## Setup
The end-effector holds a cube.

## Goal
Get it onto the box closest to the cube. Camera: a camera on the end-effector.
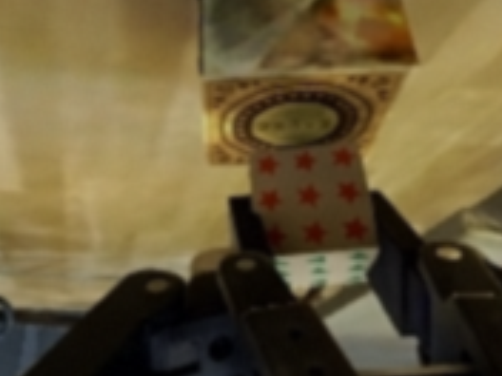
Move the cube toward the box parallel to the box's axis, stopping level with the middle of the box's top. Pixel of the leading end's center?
(296, 124)
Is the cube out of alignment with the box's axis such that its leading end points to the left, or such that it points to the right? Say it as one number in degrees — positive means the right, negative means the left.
-1
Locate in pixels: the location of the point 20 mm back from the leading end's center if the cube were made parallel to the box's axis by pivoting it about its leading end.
(312, 235)
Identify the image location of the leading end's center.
(303, 168)
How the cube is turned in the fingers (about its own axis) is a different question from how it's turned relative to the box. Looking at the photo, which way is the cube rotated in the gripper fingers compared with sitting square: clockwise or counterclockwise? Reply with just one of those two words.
counterclockwise
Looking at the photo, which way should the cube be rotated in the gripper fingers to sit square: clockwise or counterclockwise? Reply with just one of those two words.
clockwise
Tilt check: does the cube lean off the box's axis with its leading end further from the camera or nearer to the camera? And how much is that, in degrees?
2 degrees further
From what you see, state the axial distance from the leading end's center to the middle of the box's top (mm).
15.2
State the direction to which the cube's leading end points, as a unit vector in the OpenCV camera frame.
[-0.02, -0.82, 0.57]
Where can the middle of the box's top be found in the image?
(294, 124)
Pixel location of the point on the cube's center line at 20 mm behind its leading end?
(313, 234)
